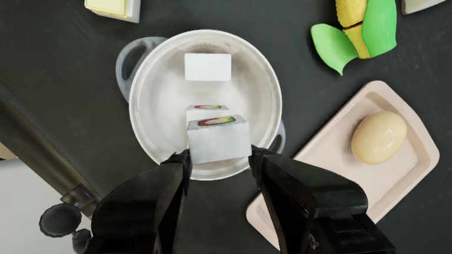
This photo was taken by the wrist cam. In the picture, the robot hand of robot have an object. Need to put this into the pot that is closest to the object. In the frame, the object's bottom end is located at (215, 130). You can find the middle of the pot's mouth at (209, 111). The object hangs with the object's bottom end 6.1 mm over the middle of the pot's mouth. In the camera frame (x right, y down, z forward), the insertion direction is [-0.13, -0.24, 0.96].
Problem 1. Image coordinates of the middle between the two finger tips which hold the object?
(219, 151)

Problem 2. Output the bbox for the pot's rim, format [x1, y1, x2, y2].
[131, 32, 280, 178]

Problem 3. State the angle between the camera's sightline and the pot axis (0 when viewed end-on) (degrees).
10°

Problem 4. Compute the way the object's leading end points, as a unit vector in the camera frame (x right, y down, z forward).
[-0.12, -0.20, 0.97]

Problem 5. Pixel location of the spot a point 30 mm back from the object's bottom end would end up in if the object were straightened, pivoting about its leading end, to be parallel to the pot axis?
(220, 143)

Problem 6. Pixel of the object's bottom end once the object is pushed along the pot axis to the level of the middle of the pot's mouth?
(215, 128)

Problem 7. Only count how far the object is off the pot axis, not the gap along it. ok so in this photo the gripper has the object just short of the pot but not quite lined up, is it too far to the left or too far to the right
too far to the right

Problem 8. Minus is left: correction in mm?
-4.6 mm

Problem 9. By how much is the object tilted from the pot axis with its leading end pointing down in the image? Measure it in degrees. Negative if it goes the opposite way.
+2

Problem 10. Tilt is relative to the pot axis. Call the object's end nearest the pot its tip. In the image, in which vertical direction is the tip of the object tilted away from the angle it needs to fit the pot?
Down

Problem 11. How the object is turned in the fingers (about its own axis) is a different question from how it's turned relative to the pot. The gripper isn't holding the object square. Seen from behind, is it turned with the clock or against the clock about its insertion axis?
It's turned against the clock.

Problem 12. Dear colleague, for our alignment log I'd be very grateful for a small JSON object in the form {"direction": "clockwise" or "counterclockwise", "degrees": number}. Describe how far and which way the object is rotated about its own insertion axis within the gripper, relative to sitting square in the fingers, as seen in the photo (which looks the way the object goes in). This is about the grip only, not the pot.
{"direction": "counterclockwise", "degrees": 7}

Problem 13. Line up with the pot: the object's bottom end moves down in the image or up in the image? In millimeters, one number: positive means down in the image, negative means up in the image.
-13.8

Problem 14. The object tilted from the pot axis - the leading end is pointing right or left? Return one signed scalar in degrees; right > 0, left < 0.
+1
